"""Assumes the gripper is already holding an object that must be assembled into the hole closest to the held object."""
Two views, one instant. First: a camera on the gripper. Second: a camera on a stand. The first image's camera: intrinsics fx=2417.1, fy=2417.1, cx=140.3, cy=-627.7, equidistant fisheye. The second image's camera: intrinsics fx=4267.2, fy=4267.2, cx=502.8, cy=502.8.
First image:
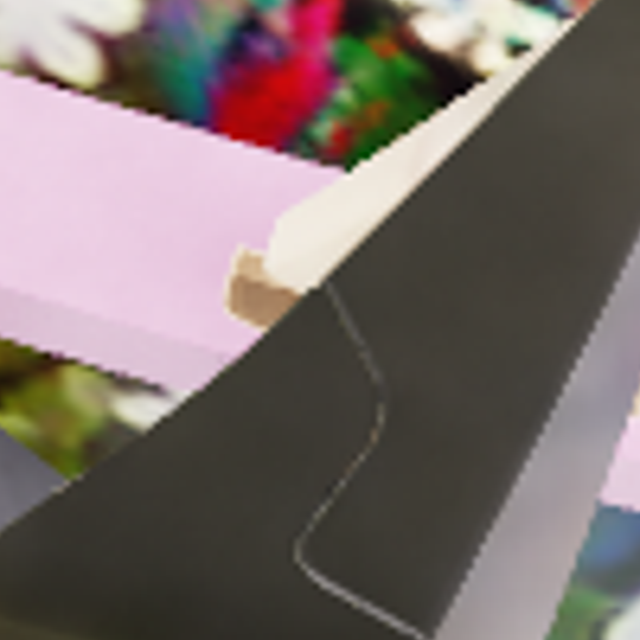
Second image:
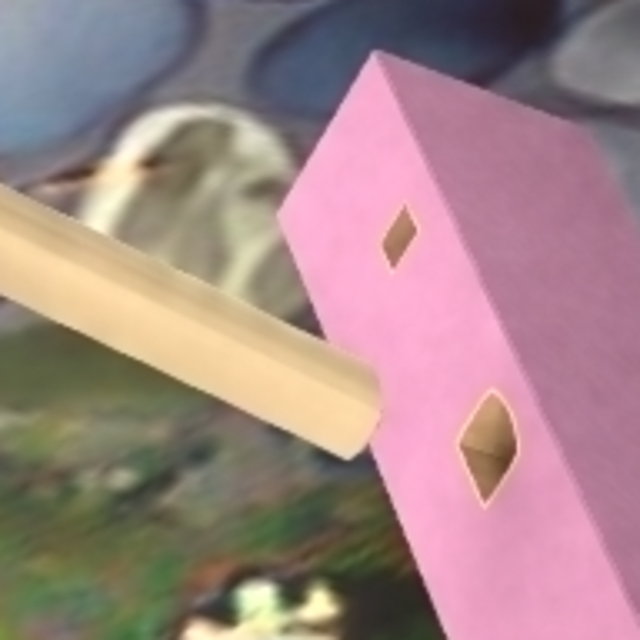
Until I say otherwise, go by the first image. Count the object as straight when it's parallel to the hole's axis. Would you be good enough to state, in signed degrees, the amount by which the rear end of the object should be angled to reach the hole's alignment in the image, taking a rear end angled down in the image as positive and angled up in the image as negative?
-5.8°
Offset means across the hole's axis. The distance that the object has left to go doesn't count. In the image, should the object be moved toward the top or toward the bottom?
Bottom
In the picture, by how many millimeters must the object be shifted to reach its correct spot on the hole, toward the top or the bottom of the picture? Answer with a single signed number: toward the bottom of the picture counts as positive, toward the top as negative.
+1.1 mm
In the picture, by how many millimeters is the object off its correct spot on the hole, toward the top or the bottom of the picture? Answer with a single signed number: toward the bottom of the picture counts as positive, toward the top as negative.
-1.1 mm
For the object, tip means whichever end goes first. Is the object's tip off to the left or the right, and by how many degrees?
The left, 4.3°
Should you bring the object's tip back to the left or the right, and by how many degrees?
The right, 4.3°
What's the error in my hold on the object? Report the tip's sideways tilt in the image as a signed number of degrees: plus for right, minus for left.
-4.3°
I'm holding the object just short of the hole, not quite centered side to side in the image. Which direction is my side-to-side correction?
Leftward.
